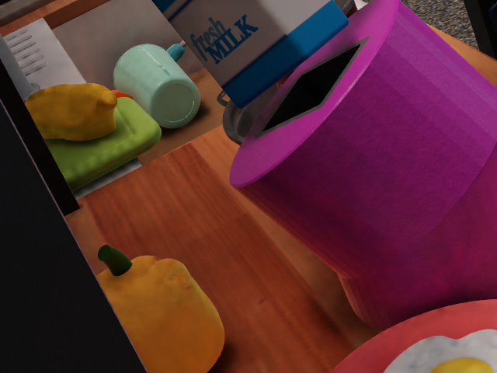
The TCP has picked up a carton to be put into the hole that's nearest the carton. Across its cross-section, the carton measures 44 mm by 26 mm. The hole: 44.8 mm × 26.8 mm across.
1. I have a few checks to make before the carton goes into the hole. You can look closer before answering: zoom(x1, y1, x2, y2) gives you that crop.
zoom(200, 0, 420, 220)
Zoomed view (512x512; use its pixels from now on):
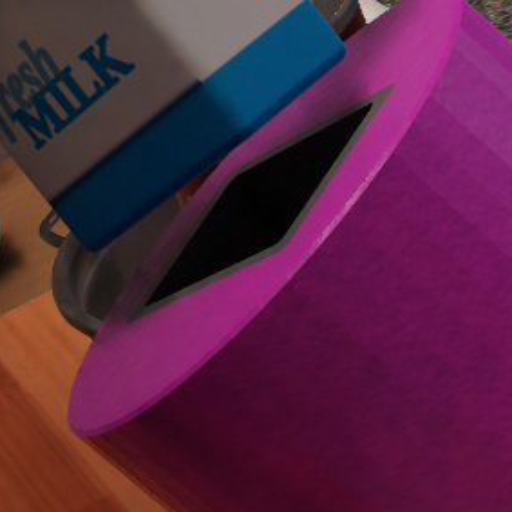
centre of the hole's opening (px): (255, 208)
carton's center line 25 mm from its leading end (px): (110, 21)
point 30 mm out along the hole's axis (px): (99, 72)
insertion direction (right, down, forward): [0.75, 0.62, 0.23]
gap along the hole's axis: 8.5 mm
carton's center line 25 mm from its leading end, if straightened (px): (88, 44)
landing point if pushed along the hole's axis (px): (262, 196)

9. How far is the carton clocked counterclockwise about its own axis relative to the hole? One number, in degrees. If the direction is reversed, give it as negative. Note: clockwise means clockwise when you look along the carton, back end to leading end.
13

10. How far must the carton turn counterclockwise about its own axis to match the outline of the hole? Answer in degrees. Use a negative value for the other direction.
-13

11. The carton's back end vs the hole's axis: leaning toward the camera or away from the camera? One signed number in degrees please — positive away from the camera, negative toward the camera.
10

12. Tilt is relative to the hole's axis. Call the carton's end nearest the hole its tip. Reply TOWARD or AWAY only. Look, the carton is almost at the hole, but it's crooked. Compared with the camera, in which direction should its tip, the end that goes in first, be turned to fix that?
AWAY

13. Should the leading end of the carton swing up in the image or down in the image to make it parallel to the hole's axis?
up

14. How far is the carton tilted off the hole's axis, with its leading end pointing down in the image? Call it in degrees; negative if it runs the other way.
10
